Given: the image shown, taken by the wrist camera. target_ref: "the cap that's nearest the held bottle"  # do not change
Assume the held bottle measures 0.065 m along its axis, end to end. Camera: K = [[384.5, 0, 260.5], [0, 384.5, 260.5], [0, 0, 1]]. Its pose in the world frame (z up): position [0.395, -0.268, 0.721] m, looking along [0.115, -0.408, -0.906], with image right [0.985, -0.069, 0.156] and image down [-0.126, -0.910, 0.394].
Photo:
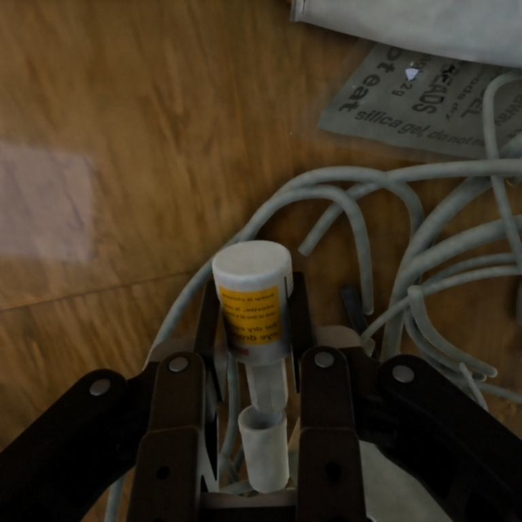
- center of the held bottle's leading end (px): (269, 399)
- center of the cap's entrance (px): (262, 416)
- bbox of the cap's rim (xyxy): [242, 404, 282, 429]
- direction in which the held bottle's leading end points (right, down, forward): [0.10, 0.87, 0.47]
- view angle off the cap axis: 55 deg
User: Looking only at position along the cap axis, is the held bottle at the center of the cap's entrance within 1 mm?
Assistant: no
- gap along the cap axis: 0.7 cm
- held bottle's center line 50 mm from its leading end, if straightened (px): (257, 279)
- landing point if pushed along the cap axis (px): (271, 415)
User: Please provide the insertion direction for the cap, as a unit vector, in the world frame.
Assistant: [0.00, -0.98, 0.19]
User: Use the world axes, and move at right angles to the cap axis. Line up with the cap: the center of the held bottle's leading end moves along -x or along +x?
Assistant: -x
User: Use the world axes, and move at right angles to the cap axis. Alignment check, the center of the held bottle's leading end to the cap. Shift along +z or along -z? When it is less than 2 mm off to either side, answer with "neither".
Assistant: neither
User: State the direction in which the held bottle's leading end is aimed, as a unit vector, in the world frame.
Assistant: [0.05, -1.00, -0.07]
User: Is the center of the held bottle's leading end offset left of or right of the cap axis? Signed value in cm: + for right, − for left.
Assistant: 0.4
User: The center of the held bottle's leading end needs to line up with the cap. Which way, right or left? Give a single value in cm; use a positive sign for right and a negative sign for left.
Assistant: -0.4
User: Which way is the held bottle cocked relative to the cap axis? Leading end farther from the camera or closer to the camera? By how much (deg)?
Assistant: farther, 15 deg
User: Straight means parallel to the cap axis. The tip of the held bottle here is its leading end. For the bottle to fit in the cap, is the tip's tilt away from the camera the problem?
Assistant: Yes
